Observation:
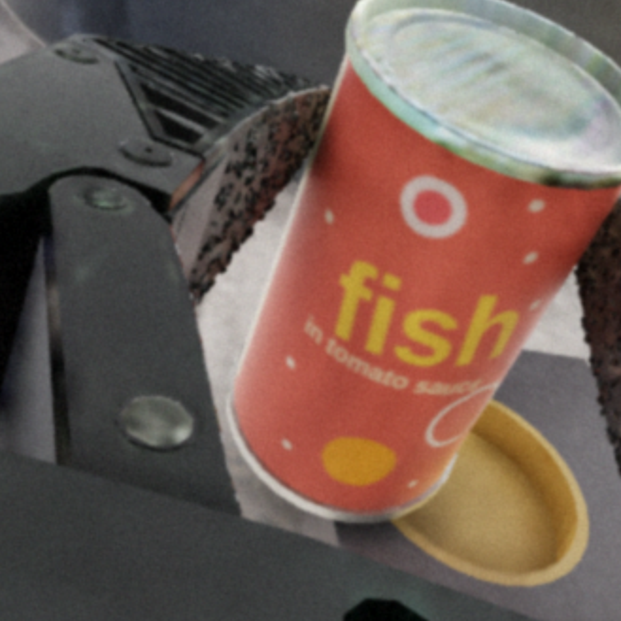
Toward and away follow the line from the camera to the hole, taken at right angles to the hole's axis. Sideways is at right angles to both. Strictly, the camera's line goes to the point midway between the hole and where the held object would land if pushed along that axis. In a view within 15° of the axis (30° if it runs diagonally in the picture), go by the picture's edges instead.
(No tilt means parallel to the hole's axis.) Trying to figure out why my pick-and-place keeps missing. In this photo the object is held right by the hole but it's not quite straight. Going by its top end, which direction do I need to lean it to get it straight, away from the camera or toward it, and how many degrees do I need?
Away from the camera, 12°
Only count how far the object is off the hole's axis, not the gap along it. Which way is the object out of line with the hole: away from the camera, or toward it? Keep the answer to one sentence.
It is out of line toward the camera.
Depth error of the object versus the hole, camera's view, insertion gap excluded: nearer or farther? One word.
nearer
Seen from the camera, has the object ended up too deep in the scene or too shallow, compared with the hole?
Too shallow
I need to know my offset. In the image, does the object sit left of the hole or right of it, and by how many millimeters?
Left of it, 30 mm
